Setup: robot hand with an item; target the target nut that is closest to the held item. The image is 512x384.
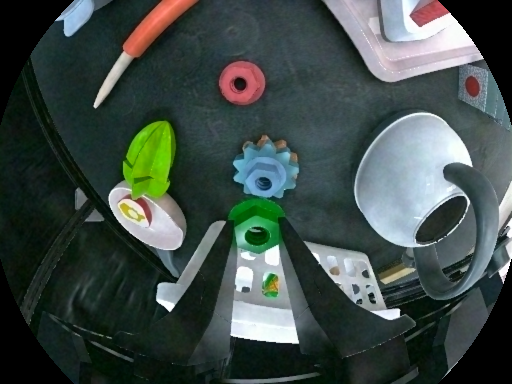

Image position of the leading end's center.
[256, 223]

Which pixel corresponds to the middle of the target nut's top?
[263, 184]

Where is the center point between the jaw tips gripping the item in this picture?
[253, 224]

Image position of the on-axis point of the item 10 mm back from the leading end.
[257, 233]

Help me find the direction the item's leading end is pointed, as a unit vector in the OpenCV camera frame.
[-0.03, -0.44, 0.90]

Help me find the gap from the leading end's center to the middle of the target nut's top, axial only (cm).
3.71 cm

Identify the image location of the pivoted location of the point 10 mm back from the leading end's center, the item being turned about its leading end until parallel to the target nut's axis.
[254, 236]

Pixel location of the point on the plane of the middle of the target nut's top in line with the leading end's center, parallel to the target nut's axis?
[263, 184]

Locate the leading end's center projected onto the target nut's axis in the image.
[256, 222]

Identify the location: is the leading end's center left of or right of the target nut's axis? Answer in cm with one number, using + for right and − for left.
+0.03

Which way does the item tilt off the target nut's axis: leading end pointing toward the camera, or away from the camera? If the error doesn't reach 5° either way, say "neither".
Away

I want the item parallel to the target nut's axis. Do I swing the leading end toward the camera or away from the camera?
Toward
